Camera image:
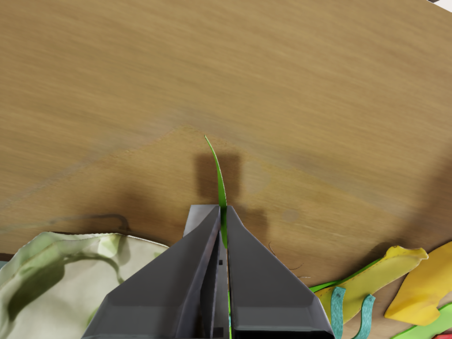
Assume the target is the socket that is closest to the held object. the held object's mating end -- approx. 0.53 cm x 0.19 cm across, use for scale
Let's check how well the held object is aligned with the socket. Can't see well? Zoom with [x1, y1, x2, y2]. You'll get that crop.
[180, 180, 280, 280]
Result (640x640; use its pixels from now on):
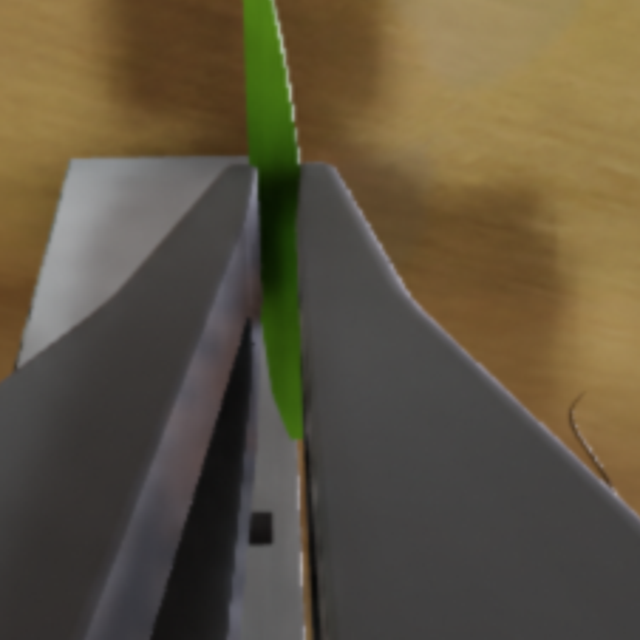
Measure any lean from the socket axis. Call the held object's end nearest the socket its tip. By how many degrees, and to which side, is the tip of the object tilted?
5° to the right
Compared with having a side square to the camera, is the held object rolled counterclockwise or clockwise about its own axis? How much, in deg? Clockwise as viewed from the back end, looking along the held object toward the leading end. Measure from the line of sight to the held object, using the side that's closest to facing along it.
Clockwise, 5°
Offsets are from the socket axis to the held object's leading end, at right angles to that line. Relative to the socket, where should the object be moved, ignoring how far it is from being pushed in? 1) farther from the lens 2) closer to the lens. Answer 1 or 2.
2
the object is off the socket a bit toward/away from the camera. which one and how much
away, 2 mm
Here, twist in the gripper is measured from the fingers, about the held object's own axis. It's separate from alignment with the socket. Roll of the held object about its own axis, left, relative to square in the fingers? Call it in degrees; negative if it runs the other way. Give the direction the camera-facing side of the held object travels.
-2
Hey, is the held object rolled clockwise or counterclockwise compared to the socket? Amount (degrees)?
Clockwise, 1°
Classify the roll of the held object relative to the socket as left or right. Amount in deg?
Left, 1°
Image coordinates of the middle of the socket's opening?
(239, 528)
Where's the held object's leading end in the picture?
(300, 432)
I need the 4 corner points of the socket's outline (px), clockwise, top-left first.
(206, 513), (272, 511), (273, 544), (205, 546)
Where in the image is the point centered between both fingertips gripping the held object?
(281, 213)
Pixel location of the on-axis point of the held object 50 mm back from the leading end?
(254, 44)
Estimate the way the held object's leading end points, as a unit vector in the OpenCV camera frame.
[0.09, 0.91, 0.41]
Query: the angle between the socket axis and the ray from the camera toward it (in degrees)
38°
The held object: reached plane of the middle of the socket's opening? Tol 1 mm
No
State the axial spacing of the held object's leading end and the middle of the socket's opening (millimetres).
12 mm
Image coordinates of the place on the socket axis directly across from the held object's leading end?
(237, 449)
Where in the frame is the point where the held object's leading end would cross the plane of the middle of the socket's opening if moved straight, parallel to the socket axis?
(299, 511)
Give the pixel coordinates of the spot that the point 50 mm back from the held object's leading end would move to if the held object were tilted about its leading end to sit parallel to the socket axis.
(302, 38)
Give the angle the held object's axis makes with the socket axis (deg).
5°
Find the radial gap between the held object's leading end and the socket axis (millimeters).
7 mm
